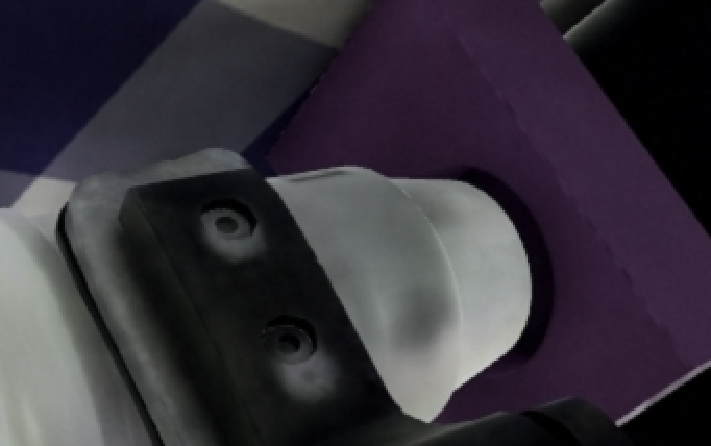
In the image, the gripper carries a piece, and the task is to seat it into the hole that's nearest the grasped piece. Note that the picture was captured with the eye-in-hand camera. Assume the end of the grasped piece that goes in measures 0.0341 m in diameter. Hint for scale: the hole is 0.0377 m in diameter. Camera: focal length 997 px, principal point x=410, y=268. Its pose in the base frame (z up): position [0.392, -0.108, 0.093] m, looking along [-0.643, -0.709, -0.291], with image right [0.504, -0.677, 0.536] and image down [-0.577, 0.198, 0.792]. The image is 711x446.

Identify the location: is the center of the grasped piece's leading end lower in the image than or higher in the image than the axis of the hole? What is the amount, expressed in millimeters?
0.3 mm higher
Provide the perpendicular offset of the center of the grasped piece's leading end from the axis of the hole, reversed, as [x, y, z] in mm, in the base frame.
[-9.5, 0.0, -3.7]
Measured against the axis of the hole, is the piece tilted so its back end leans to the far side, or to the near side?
far side
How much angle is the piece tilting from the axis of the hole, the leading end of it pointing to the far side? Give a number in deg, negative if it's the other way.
-8
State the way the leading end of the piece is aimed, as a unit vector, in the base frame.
[0.13, -0.99, 0.06]
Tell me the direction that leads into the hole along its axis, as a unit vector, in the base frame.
[0.00, -1.00, 0.00]
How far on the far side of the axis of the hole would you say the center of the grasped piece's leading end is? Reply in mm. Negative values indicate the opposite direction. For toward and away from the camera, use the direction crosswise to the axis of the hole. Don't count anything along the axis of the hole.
-10.2
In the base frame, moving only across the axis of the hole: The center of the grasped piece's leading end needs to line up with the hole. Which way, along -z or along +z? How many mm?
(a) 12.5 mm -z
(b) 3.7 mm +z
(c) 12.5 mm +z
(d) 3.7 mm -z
d
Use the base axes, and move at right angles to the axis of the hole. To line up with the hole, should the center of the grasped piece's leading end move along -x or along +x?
-x
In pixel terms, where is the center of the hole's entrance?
x=462, y=273
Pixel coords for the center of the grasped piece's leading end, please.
x=473, y=268
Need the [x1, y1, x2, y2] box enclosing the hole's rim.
[383, 164, 554, 379]
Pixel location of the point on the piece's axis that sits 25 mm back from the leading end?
x=345, y=307
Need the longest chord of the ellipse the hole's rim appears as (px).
220
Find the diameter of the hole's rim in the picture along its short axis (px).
163
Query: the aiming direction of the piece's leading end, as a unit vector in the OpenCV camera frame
[0.77, -0.23, 0.60]
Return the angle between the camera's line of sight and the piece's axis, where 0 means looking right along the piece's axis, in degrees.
50
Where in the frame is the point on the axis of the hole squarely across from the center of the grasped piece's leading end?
x=429, y=284
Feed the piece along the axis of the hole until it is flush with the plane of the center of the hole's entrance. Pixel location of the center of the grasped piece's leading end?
x=506, y=258
